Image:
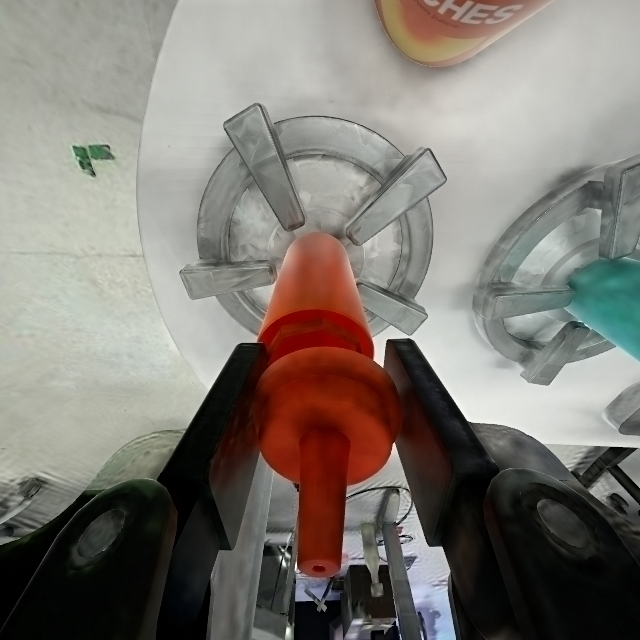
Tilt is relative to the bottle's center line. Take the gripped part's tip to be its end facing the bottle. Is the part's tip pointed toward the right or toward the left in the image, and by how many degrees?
Toward the right, 2°
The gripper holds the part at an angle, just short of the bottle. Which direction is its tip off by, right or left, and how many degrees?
Right, 2 degrees
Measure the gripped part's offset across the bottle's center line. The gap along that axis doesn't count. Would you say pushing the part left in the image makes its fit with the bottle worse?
No
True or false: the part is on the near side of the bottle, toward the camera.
False
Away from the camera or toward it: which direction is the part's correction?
Toward the camera.
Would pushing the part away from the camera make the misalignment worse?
Yes
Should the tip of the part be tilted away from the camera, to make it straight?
No
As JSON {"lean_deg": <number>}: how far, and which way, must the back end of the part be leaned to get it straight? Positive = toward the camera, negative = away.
{"lean_deg": -7}
